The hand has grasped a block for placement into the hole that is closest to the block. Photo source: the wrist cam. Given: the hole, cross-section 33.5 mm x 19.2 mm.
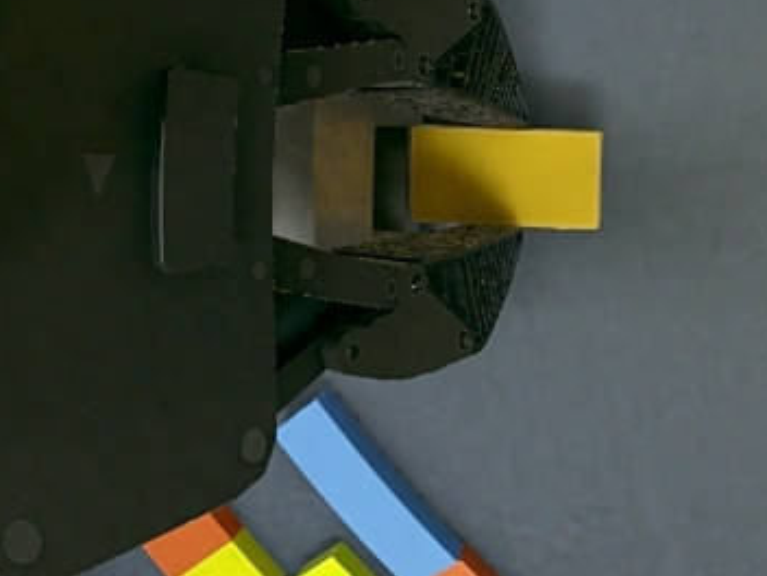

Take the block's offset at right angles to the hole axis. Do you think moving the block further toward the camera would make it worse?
No

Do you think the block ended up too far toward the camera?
No

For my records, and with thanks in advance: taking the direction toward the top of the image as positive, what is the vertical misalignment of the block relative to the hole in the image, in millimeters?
+3.0 mm

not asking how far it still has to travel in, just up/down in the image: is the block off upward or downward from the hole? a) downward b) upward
b

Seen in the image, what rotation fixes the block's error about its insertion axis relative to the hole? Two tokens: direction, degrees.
clockwise 5

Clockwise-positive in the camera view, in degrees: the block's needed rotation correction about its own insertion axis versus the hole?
5°

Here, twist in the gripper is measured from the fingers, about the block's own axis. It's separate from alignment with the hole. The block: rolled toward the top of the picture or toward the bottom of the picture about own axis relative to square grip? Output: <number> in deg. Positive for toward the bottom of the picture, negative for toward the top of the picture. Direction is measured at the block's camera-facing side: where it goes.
5

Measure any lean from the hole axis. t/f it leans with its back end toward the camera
false

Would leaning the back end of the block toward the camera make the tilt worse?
No
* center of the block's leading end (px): (417,171)
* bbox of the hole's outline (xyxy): [372, 122, 407, 238]
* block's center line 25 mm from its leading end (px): (494,175)
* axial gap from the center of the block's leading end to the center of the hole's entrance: 6.2 mm
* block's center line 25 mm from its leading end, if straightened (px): (489,175)
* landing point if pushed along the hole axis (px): (400,171)
